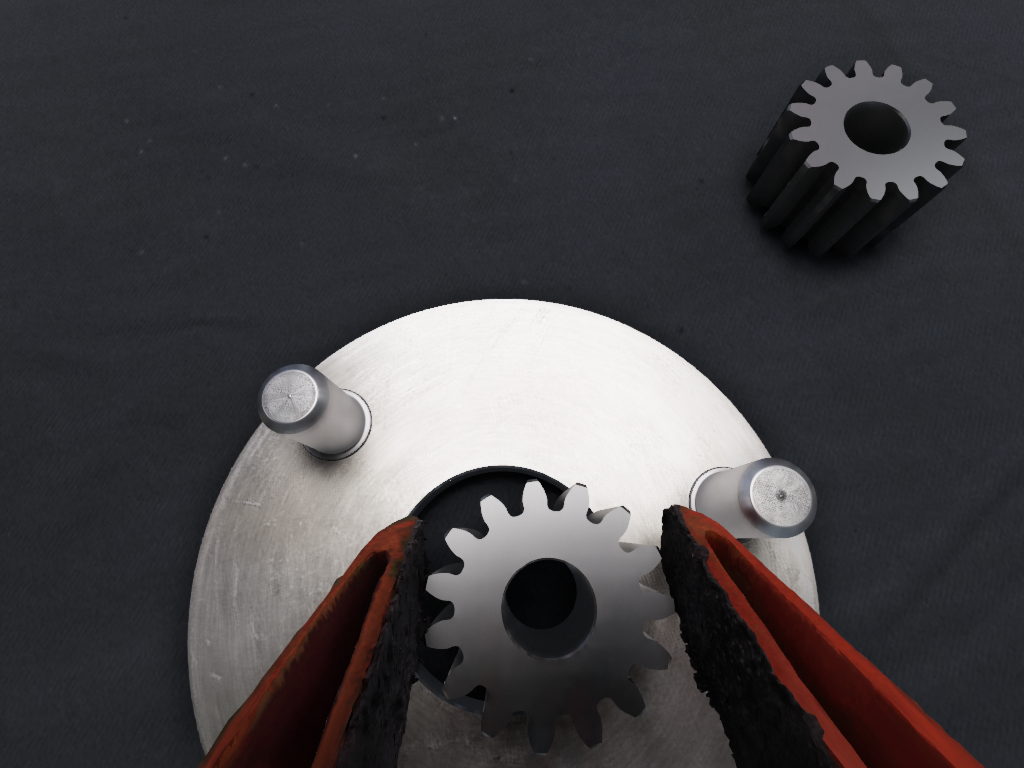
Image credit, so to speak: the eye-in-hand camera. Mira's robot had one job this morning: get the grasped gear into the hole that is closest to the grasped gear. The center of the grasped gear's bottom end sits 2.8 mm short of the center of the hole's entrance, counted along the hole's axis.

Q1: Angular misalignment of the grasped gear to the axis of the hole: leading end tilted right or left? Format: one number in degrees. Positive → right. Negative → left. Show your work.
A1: Leading end at [540, 590]
20 mm back along its center line: [547, 603]
If it were straight, that would be at [544, 601]
The difference has a component of 2.1 px right
At about 5.69 px/mm, that's 2.1 / 5.69 = 0.4 mm
Its back end leans asin(0.4 / 20) = 1° that way, so its leading end points left
Final answer: -1
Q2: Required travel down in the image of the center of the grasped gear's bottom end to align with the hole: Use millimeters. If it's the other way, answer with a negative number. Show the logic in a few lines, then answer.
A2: Leading end at [540, 590], hole at [501, 582]
Gap along the axis ≈ 2.8 mm
Pushed straight in, it lands at [540, 589]
Its miss has a component of 6.3 px down in the image
Scale that way ≈ 4.89 px/mm
Offset = 6.3 / 4.89 = 1.3 mm
Final answer: -1.3
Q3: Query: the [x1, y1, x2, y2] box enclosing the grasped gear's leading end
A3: [442, 489, 640, 701]
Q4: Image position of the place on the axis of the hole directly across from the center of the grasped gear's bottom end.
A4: [500, 583]
